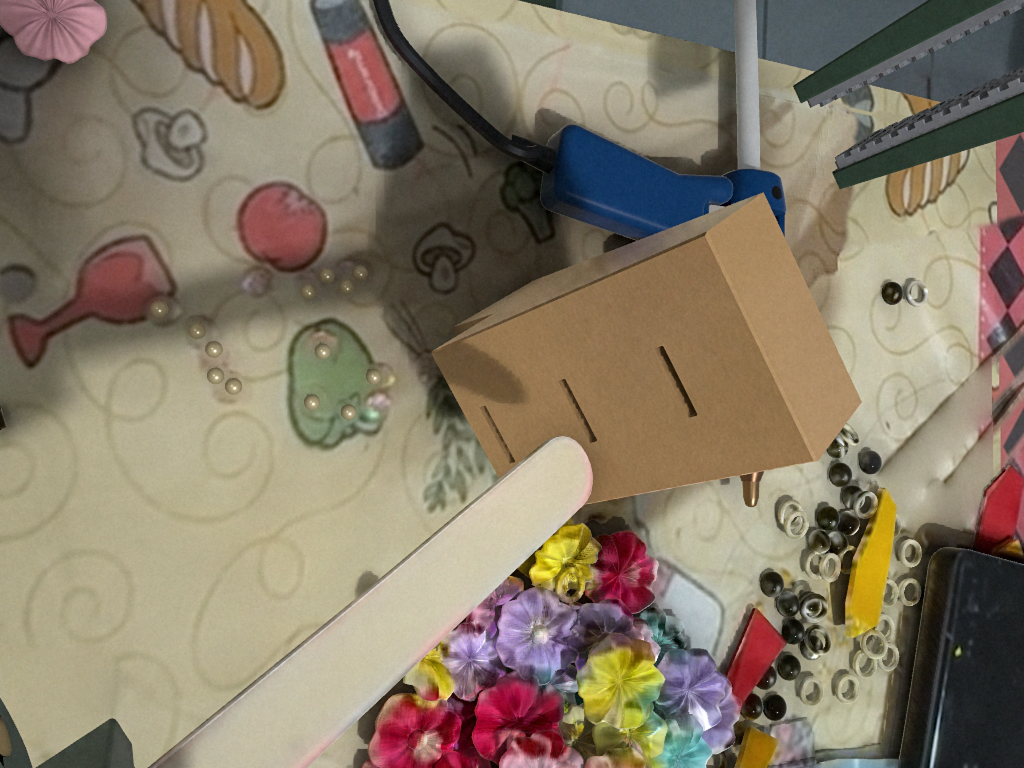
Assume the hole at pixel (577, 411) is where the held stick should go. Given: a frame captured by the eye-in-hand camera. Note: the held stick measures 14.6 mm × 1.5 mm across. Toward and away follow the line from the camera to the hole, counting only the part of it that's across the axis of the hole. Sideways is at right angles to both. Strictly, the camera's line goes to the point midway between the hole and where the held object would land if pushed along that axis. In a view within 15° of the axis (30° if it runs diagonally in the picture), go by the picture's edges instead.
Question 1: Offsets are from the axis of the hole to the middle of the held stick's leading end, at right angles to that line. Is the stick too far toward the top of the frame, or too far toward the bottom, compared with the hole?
Too far toward the bottom
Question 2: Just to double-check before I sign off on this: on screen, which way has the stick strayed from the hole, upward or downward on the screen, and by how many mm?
Downward, 7.9 mm
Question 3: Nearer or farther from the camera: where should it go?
farther
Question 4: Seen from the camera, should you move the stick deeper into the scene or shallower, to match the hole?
Deeper
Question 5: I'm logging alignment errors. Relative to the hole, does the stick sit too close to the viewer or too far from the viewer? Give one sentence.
It sits too close to the viewer.
